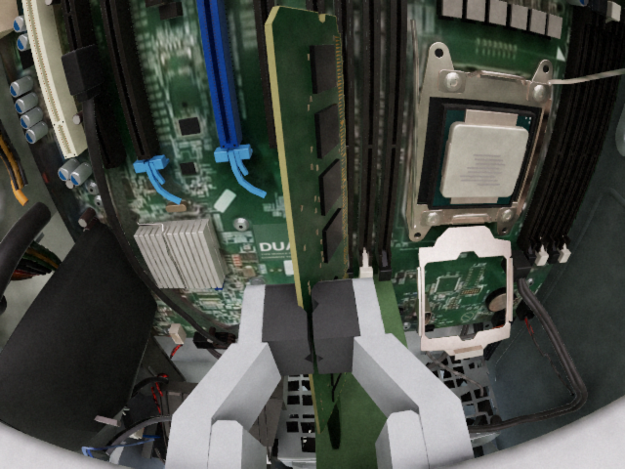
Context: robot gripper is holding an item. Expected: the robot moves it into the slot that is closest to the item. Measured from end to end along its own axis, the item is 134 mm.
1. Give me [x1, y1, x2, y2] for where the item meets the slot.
[180, 89, 560, 469]
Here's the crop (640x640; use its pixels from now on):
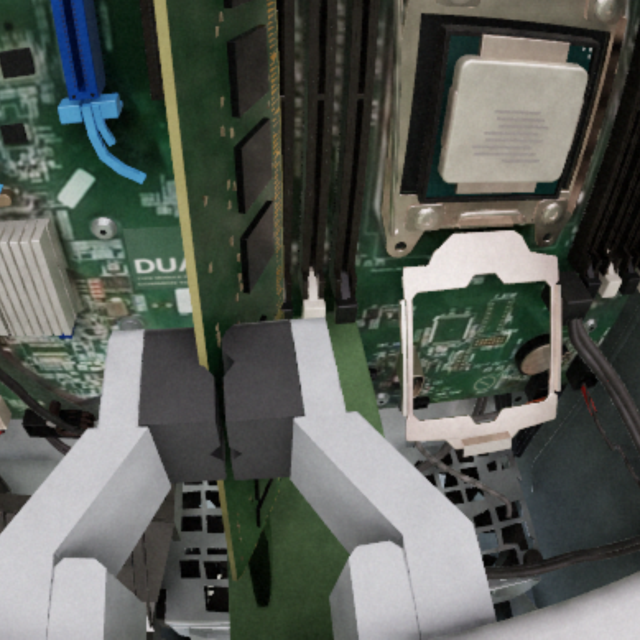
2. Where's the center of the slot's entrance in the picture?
(259, 543)
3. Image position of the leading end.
(258, 533)
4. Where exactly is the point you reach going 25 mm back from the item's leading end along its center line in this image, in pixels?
(256, 482)
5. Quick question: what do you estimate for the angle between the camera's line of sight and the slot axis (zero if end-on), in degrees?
19
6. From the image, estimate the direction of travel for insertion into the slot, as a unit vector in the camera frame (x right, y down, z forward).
[0.05, 0.77, 0.64]
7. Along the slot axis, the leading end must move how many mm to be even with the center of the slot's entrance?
8 mm
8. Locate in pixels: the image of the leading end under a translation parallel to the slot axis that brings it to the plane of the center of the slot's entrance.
(258, 543)
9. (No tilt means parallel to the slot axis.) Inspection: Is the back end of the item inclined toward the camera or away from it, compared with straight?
The back end is inclined 7° away from the camera.
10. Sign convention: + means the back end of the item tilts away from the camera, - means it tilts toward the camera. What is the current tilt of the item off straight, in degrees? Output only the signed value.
+7
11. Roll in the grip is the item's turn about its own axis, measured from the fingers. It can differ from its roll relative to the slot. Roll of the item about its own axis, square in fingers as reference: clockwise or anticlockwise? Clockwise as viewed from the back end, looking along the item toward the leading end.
Clockwise
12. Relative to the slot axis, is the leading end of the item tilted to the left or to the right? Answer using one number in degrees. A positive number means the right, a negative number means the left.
+1
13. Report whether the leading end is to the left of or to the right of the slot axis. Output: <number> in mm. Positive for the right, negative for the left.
0
